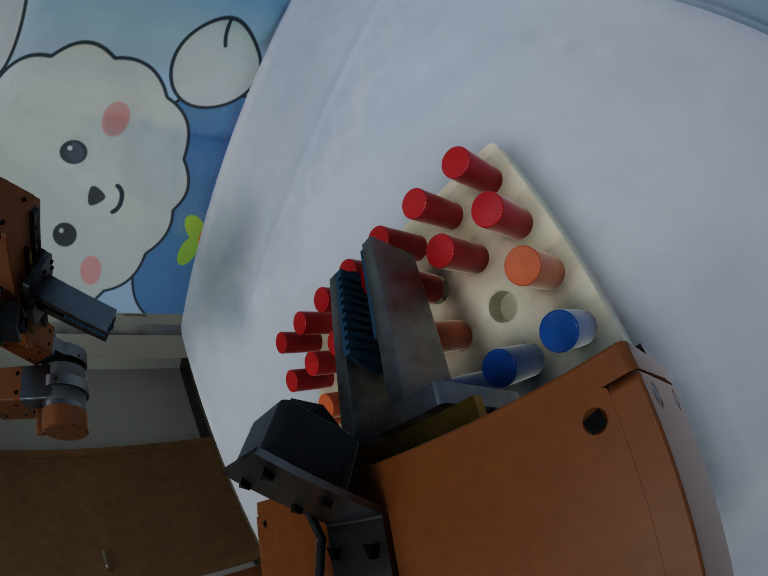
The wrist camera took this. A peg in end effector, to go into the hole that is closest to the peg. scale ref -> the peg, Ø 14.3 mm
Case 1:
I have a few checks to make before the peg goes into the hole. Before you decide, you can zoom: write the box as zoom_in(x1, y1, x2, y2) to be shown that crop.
zoom_in(380, 220, 480, 320)
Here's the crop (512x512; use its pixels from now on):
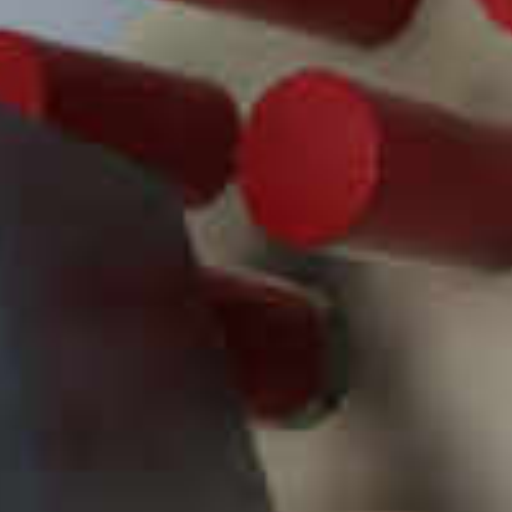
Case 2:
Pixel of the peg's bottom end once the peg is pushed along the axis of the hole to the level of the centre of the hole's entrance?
(294, 356)
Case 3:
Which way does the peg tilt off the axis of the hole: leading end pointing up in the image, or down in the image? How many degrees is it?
Down, 3.9 degrees
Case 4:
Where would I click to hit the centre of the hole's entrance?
(293, 357)
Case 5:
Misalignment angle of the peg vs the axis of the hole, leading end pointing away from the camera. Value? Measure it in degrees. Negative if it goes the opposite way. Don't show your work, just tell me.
-2.9
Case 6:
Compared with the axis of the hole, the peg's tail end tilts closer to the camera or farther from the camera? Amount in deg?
Farther, 2.9 degrees
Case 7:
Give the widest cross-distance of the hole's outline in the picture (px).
144 px
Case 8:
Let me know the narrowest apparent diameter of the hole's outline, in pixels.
113 px
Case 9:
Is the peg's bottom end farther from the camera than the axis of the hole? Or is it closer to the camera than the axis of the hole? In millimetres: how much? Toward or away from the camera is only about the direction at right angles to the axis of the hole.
0 mm
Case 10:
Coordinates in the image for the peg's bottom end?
(271, 354)
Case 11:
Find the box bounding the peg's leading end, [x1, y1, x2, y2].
[216, 280, 330, 429]
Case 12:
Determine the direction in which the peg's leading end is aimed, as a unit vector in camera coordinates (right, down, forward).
[0.73, 0.12, 0.67]
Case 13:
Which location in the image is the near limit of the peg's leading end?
(330, 359)
